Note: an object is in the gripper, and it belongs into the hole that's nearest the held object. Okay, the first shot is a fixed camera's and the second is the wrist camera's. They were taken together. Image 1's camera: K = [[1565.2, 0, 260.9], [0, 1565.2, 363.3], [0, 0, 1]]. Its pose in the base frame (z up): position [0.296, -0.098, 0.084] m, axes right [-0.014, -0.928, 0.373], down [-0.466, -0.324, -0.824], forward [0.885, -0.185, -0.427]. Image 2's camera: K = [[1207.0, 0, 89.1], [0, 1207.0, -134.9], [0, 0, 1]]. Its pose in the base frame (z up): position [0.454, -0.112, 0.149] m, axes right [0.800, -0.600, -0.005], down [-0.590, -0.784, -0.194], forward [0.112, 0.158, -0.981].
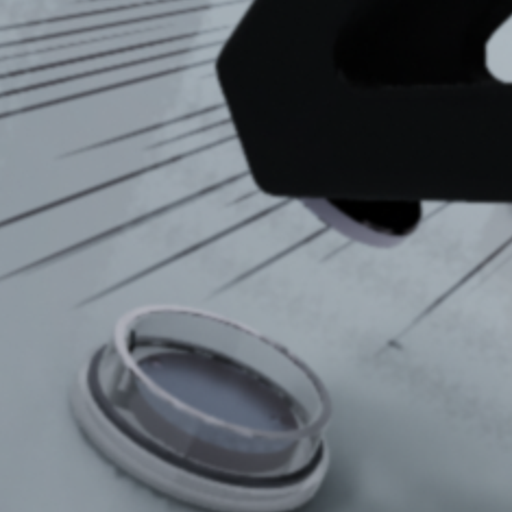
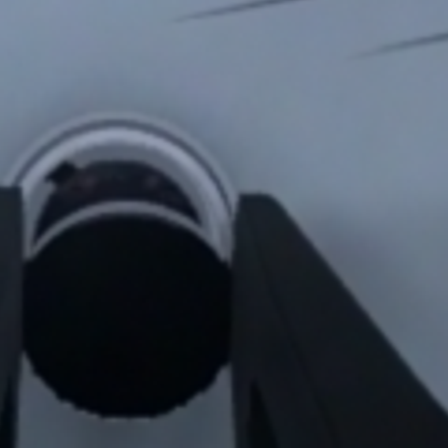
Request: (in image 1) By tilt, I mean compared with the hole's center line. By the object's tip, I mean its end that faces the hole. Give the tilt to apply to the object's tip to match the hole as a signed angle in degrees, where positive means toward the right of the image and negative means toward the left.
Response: +18°
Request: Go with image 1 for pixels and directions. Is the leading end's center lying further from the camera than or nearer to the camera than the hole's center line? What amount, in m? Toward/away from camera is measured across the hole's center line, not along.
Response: nearer, 0.0005 m
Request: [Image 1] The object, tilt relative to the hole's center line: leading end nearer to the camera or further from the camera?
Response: further
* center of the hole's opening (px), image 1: [224, 368]
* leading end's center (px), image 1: [329, 176]
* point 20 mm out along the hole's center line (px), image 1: [294, 209]
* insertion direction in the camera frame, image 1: [-0.37, 0.82, 0.43]
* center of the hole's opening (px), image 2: [117, 246]
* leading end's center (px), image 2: [126, 301]
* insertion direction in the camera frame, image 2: [0.01, 0.19, 0.98]
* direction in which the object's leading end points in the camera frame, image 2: [0.01, -0.16, 0.99]
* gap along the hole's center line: 0.0249 m
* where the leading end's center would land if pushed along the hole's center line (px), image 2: [120, 265]
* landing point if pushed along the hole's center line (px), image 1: [239, 377]
